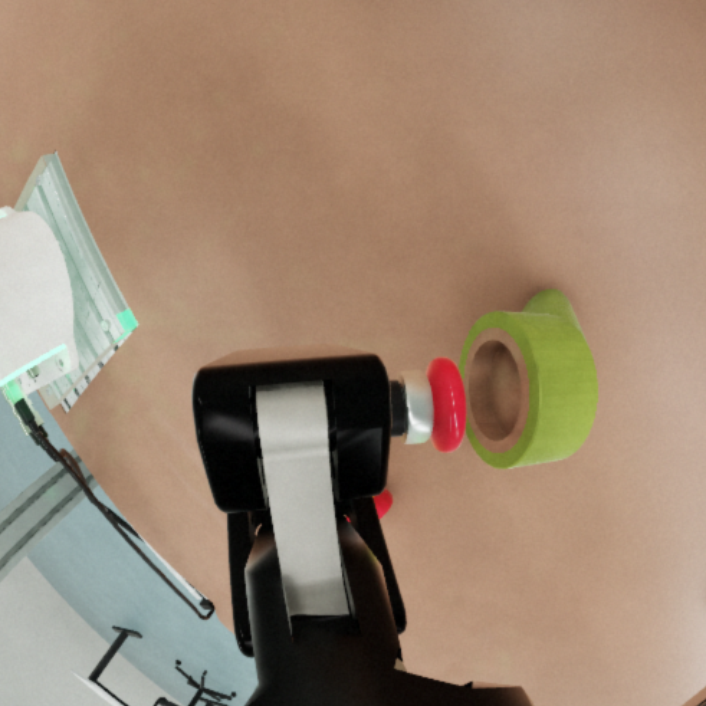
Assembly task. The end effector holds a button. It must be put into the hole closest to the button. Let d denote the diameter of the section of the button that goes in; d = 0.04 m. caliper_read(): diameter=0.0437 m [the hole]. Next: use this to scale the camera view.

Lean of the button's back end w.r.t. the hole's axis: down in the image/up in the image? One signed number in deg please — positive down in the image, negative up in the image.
0

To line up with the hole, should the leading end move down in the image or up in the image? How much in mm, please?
4.9 mm up

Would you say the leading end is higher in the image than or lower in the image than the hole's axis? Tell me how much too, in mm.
4.9 mm lower

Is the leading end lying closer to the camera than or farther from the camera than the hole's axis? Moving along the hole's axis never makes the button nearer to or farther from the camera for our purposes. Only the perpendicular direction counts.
Farther

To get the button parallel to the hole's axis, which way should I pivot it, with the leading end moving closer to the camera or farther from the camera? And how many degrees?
8° farther

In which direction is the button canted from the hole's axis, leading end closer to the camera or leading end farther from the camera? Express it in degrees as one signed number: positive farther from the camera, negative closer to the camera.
-8

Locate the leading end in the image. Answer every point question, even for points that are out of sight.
(454,404)

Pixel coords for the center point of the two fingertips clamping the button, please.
(287,411)

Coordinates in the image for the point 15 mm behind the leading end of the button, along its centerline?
(419,406)

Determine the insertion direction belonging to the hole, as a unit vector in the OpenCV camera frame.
[0.94, -0.05, 0.35]

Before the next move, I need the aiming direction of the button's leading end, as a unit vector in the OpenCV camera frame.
[0.97, -0.06, 0.22]

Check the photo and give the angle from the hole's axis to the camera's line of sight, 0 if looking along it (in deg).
59

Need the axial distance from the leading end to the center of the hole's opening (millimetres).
17.1

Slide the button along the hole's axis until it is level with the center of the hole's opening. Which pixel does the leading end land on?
(489,401)

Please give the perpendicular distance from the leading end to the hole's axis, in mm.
5.7
